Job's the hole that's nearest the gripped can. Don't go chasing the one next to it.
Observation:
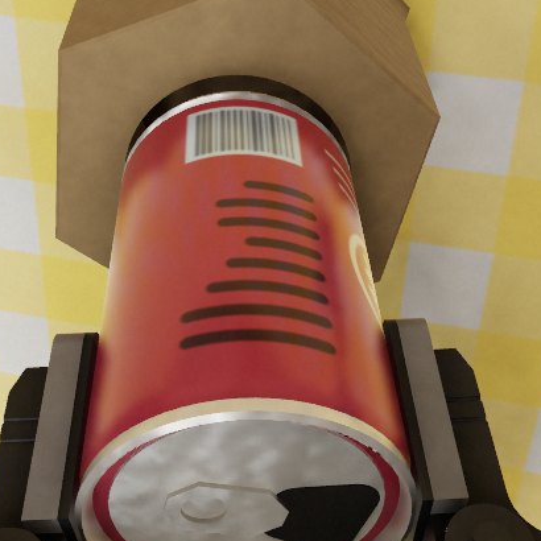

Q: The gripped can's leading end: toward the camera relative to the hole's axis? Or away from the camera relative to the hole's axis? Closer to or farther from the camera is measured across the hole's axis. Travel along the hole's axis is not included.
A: Toward

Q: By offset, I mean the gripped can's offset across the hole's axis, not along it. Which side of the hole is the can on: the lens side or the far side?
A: the lens side

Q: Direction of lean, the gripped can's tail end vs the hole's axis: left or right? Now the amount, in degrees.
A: Right, 1 degree

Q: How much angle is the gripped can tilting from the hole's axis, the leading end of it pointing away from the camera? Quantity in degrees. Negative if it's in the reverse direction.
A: -1

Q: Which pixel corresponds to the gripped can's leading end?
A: (237, 193)

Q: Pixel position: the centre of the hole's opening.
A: (238, 181)

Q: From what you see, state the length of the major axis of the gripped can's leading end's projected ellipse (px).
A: 227 px

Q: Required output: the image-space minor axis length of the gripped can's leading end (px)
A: 191 px

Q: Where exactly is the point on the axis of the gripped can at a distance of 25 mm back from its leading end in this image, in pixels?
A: (240, 265)

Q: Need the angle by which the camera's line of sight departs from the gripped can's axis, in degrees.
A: 34 degrees

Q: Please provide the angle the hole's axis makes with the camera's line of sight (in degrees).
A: 33 degrees

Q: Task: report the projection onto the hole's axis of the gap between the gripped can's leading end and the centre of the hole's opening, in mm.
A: 10.3 mm

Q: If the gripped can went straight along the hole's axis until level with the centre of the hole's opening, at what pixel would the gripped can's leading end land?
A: (237, 168)

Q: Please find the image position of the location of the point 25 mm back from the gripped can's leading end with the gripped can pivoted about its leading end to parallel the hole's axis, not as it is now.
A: (238, 264)
